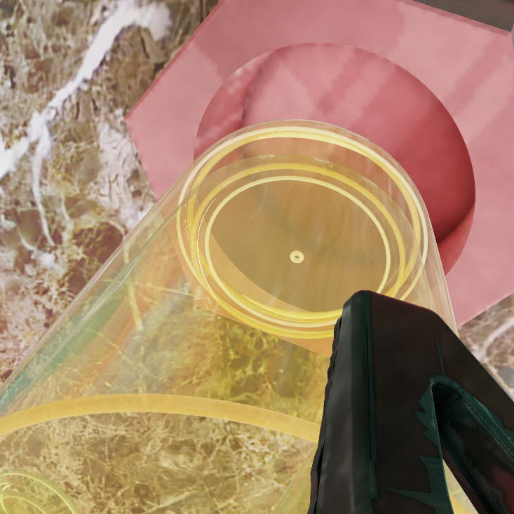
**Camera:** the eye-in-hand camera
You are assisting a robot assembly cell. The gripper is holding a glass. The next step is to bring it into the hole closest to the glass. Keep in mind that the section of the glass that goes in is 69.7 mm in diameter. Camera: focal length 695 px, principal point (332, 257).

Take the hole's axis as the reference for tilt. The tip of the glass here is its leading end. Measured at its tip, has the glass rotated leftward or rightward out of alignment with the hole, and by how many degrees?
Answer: Leftward, 10°

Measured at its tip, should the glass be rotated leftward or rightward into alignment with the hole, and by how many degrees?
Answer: Rightward, 10°

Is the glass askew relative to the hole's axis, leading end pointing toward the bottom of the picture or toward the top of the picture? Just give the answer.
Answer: up

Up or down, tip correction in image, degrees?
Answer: Down 9°

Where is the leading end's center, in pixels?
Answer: (302, 232)

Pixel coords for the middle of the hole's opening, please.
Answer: (327, 192)

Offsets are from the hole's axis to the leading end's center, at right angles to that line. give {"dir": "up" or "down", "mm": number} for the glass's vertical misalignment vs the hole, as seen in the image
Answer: {"dir": "down", "mm": 5.8}

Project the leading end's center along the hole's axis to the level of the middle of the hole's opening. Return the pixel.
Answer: (317, 212)

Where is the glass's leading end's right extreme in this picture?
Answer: (429, 235)

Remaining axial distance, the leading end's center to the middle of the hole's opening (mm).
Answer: 12.2 mm

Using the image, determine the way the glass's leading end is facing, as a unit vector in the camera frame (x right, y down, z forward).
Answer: [0.10, -0.60, 0.80]

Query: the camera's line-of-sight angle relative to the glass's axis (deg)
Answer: 36

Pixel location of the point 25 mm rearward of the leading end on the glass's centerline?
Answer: (287, 298)
